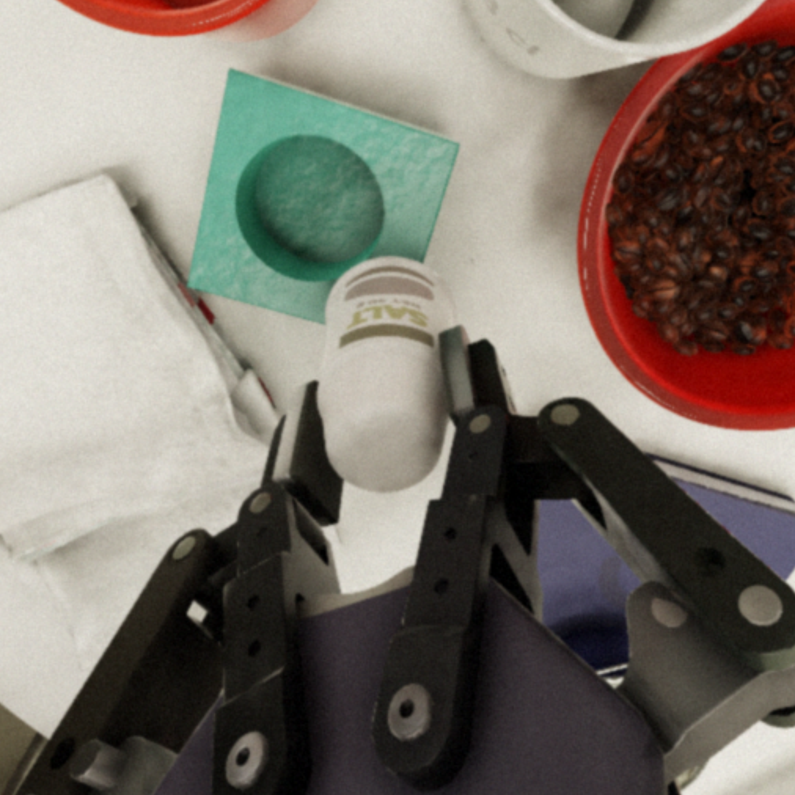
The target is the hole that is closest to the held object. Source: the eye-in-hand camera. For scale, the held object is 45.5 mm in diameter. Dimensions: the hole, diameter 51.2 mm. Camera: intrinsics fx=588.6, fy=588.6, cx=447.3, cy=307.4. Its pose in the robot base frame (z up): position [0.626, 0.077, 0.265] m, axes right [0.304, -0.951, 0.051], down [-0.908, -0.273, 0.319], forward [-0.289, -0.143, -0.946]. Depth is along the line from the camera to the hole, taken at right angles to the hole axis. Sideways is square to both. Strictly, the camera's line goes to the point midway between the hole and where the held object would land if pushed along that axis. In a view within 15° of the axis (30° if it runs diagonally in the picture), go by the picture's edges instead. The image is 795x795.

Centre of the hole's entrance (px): (310, 211)
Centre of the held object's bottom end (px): (391, 315)
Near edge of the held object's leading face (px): (418, 261)
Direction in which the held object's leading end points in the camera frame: [-0.06, -0.47, 0.88]
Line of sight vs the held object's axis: 29 degrees
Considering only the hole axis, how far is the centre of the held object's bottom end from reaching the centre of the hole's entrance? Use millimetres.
Hard to tell when looking along the axis: about 0 to 17 mm. A look from the side would settle it.
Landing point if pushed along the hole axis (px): (393, 305)
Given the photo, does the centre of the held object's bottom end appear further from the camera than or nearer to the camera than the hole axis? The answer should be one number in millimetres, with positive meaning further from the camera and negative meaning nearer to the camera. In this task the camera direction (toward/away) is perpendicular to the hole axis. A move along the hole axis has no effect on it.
20
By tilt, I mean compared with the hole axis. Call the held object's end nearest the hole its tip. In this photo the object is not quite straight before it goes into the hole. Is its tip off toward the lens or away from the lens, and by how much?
Toward the lens, 8°
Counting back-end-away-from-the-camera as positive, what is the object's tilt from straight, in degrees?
8 degrees
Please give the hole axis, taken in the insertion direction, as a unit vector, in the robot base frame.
[0.00, 0.00, -1.00]
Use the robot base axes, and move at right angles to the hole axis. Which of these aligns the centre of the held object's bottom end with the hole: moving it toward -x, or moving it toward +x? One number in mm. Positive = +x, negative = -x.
25
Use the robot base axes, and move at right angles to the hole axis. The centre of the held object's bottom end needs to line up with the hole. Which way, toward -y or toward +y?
+y
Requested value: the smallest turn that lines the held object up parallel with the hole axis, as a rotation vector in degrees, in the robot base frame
[-3, 9, 0]
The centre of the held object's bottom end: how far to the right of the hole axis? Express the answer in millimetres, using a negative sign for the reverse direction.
40
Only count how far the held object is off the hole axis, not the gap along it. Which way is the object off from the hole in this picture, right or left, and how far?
Right, 40 mm
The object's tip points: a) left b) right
a
